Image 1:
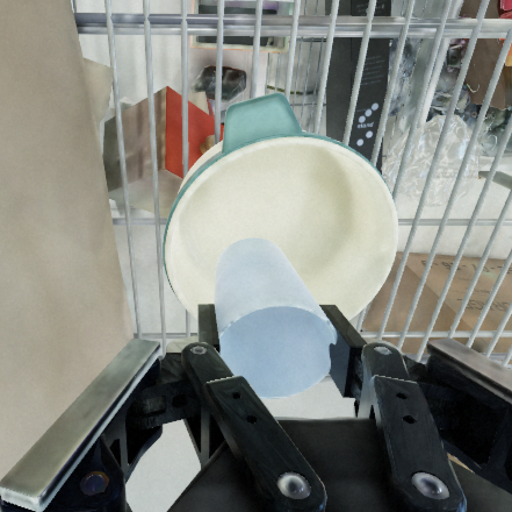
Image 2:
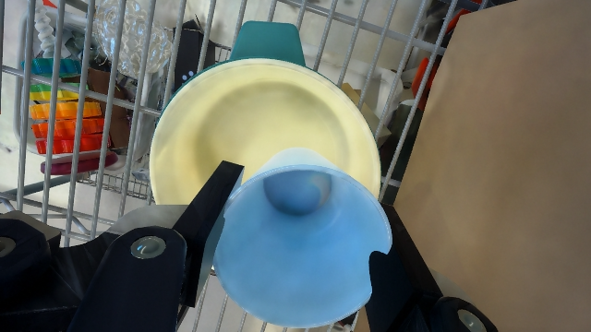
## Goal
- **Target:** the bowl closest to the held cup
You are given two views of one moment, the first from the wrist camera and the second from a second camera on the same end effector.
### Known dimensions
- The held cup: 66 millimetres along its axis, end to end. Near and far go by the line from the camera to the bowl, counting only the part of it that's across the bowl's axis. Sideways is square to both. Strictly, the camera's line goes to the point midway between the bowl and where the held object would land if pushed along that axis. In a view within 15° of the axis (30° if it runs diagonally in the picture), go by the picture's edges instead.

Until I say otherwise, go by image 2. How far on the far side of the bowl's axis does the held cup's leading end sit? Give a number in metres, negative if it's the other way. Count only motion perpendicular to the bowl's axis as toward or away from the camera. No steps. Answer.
-0.0034
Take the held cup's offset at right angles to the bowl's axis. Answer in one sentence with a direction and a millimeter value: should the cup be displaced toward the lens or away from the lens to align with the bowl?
It should be displaced 3.4 mm away from the lens.
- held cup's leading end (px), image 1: (250, 268)
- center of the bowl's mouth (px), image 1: (281, 258)
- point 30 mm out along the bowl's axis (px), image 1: (295, 289)
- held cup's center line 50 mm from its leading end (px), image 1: (267, 328)
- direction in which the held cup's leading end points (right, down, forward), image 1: [-0.01, -0.49, 0.87]
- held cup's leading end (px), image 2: (297, 182)
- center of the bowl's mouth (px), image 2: (265, 182)
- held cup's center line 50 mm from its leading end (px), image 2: (300, 226)
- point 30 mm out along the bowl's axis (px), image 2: (257, 202)
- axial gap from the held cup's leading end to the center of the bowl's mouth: 0.0021 m
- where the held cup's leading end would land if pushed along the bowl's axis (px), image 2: (297, 181)
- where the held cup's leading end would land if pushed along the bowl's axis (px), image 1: (250, 266)
